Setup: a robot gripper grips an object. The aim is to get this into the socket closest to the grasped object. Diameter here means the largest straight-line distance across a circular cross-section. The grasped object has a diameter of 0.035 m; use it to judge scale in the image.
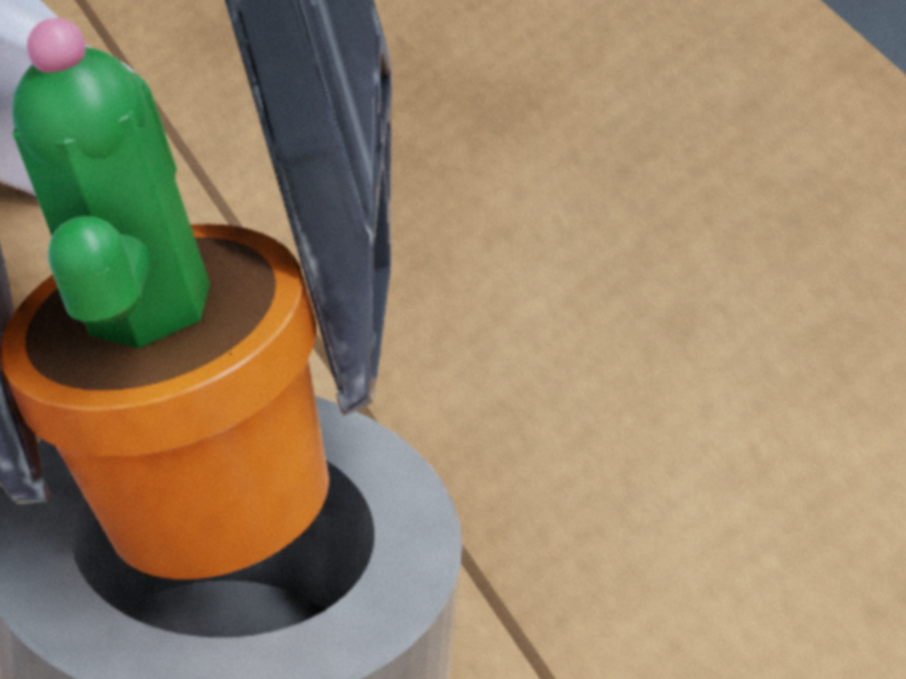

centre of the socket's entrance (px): (224, 530)
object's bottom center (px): (219, 503)
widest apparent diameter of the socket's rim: 303 px
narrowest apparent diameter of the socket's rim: 203 px
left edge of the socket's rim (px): (70, 531)
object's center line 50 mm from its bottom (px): (94, 153)
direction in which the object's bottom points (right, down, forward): [0.18, 0.77, 0.61]
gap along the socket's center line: 4 mm
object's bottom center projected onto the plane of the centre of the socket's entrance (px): (219, 529)
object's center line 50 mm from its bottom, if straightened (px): (219, 155)
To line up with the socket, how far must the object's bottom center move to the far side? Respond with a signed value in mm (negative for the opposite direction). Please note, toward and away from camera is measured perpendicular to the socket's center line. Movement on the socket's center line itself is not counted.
0
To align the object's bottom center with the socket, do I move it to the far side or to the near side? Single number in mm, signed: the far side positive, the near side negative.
0
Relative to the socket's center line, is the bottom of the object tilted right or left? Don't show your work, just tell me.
right
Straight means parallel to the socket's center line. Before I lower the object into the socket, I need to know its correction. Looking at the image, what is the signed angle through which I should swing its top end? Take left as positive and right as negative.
-15.4°
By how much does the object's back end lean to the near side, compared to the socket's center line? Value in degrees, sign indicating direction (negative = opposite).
-3.3
